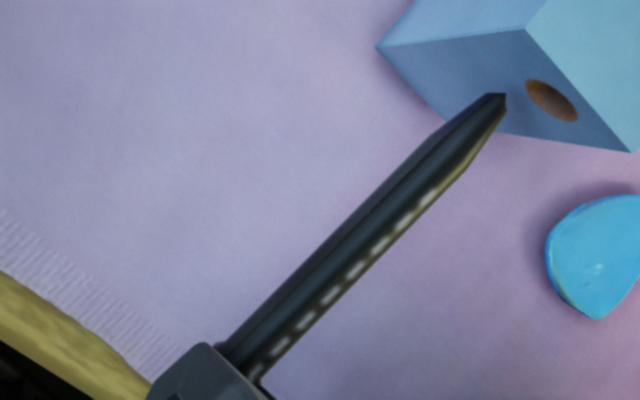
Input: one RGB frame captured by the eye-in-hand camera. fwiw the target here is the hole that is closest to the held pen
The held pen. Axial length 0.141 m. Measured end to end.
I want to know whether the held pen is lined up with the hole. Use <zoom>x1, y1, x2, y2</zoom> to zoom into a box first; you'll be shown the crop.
<zoom>370, 10, 640, 280</zoom>
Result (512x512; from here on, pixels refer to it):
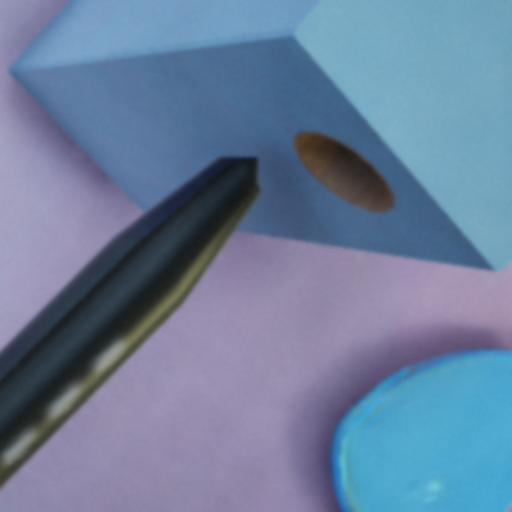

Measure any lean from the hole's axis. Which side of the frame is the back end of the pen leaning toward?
Left

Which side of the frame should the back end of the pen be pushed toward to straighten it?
Right

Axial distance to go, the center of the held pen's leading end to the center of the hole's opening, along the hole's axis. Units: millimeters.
3.6 mm

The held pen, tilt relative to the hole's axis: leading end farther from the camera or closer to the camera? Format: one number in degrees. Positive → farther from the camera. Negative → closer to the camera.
-2

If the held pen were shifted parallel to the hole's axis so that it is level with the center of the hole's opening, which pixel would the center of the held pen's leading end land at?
[279, 132]

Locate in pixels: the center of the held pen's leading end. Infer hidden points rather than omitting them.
[257, 157]

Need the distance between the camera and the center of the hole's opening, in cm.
14.3 cm

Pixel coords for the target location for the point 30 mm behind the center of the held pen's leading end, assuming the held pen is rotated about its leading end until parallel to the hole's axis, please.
[72, 366]

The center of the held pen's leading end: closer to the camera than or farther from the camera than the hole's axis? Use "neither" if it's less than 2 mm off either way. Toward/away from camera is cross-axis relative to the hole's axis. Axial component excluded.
Farther

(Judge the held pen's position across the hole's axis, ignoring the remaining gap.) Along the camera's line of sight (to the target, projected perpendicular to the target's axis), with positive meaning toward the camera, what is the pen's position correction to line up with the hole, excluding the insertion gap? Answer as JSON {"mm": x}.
{"mm": 2.5}

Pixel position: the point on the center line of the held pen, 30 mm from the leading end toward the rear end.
[61, 357]

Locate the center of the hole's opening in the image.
[342, 171]

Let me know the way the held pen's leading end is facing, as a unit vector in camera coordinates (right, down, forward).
[0.70, -0.71, -0.01]
